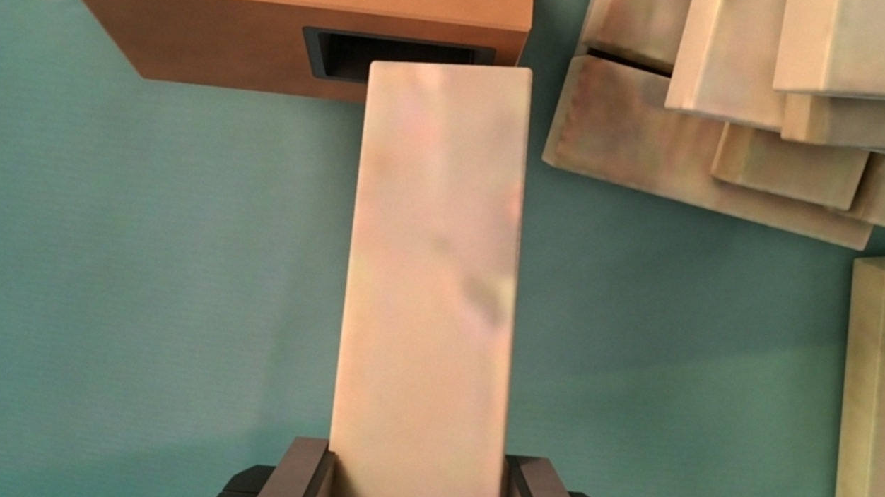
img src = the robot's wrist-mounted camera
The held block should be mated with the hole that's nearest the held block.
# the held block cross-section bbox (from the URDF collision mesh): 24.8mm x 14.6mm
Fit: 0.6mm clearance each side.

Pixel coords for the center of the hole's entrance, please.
(399, 63)
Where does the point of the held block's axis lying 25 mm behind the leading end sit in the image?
(440, 233)
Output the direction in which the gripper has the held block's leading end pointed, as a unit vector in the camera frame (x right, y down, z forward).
[0.09, -0.98, 0.15]
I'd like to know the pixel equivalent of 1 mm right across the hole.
6.0
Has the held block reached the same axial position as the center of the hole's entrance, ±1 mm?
No
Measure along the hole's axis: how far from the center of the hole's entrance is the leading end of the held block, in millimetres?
4.2 mm
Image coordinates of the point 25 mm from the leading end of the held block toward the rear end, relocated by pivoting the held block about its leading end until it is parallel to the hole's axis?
(440, 231)
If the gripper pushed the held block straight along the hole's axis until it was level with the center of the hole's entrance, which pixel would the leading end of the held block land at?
(456, 57)
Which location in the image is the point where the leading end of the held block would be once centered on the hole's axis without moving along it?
(396, 86)
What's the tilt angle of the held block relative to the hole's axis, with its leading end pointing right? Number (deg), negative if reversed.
0
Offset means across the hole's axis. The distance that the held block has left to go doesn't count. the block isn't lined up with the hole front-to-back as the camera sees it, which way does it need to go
back, away from the camera
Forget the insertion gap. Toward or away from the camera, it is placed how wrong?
Too much toward the camera
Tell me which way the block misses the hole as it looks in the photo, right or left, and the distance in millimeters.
Right, 9.3 millimeters
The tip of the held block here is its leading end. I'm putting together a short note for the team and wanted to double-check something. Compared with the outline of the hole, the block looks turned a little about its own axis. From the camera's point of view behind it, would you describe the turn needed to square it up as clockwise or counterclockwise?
Clockwise
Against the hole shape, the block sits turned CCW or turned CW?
CCW
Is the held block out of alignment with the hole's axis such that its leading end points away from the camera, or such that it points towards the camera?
Towards
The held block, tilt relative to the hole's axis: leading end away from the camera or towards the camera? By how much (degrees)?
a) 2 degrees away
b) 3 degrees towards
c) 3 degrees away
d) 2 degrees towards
b
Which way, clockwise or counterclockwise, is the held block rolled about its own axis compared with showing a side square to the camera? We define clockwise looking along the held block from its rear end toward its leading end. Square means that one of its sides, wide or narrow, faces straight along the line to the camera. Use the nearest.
Counterclockwise
